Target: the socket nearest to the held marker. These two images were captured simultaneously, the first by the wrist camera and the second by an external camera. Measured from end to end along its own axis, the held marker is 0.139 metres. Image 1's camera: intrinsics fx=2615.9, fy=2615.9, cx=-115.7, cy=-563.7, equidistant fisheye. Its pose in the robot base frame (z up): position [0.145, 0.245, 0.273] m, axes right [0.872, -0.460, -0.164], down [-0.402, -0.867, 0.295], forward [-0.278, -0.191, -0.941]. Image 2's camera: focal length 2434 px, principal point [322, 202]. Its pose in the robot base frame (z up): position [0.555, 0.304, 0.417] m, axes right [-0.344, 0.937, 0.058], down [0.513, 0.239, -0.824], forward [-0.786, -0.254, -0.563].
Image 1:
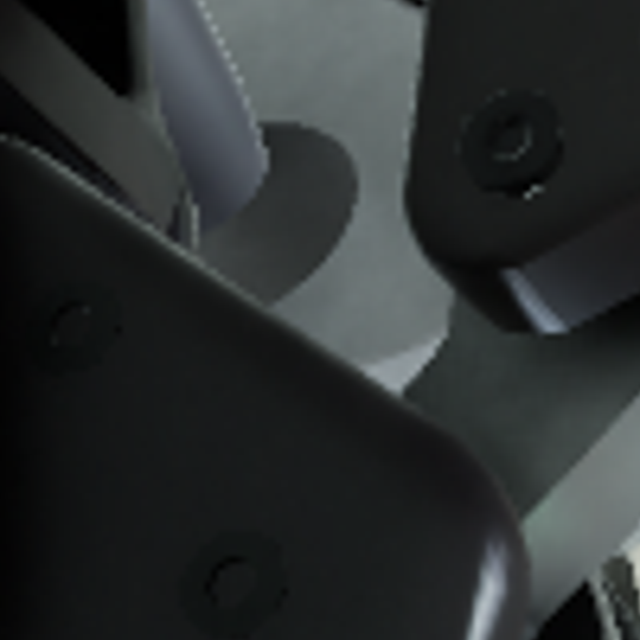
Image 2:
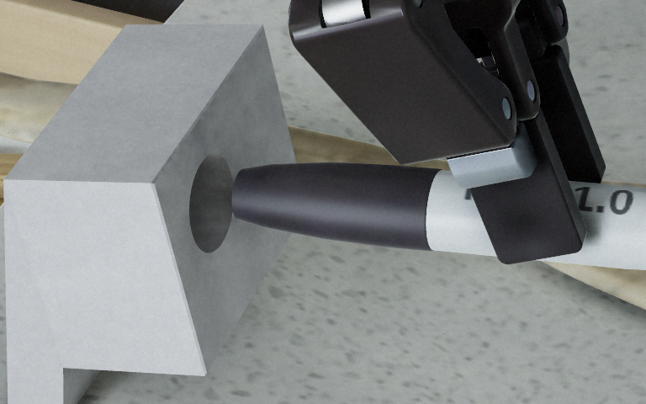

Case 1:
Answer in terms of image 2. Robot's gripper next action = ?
Swing the held marker's tail end 3° up in the image and 6° toward the camera, pivoting on its leading end. Move the held marker 3 mm down in the image and 3 mm away from the camera. Then slide it straight in.
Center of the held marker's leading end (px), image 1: [203, 192]
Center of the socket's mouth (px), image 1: [225, 225]
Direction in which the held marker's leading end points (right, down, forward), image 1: [0.54, 0.78, 0.31]
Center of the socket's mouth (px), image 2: [211, 203]
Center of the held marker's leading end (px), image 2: [239, 193]
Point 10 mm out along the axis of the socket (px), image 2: [247, 204]
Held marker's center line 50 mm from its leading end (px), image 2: [431, 209]
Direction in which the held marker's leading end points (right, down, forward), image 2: [-0.96, -0.08, 0.28]
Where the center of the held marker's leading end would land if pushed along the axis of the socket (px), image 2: [206, 193]
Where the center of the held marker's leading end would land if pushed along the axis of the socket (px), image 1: [243, 250]
